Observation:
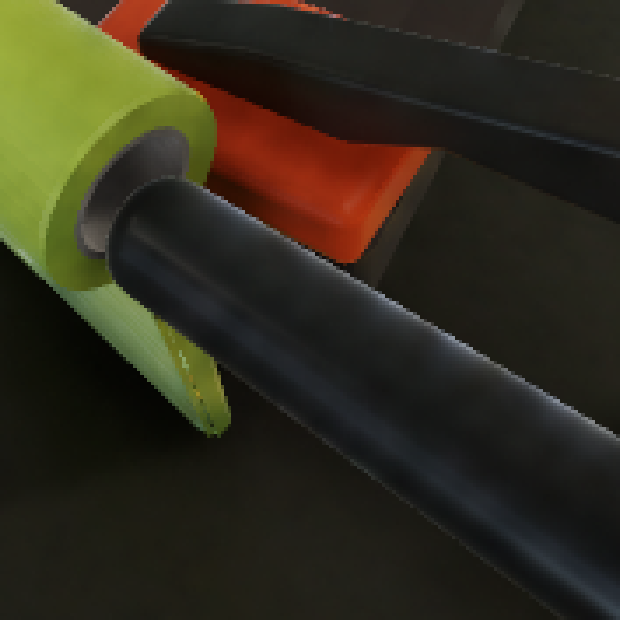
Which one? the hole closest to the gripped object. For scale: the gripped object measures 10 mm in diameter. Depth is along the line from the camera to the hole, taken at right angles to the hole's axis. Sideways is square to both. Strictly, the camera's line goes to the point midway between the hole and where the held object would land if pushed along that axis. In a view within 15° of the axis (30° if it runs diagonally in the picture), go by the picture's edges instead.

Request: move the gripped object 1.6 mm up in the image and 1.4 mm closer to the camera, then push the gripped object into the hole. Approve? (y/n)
No. Swing the gripped object's rear end 5° down in the image, pivoting on its leading end. Then make that move, and guide it straight in.
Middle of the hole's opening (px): (134,194)
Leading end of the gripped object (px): (133,219)
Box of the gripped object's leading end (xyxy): [92, 167, 171, 270]
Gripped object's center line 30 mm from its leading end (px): (543,495)
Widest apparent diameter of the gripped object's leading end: 116 px
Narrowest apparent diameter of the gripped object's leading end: 58 px
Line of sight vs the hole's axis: 62°
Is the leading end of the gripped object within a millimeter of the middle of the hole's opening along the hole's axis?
Yes
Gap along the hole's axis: 0.5 mm
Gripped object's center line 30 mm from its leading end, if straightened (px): (518,533)
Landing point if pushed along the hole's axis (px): (128,215)
